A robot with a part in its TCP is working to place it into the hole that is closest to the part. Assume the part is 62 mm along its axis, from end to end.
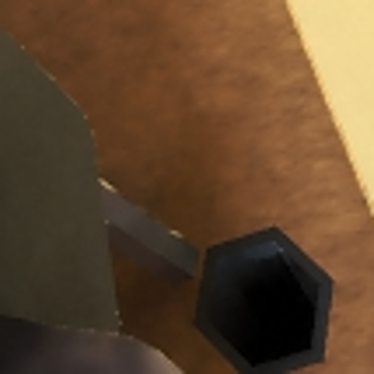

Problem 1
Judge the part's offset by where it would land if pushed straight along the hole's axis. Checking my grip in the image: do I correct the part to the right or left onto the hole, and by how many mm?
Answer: Right, 6.5 mm
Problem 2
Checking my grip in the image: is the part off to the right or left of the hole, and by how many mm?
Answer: Left, 6.5 mm
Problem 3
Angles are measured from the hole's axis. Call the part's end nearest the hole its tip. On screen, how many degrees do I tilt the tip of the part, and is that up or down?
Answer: 2°, down
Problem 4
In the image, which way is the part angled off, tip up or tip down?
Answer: Tip up
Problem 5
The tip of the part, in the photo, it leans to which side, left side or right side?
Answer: right
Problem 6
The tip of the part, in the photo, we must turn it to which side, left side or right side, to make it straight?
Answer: left
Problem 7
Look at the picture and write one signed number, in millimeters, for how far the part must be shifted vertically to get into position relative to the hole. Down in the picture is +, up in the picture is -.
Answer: +4.0 mm
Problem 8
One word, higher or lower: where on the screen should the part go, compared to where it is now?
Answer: lower
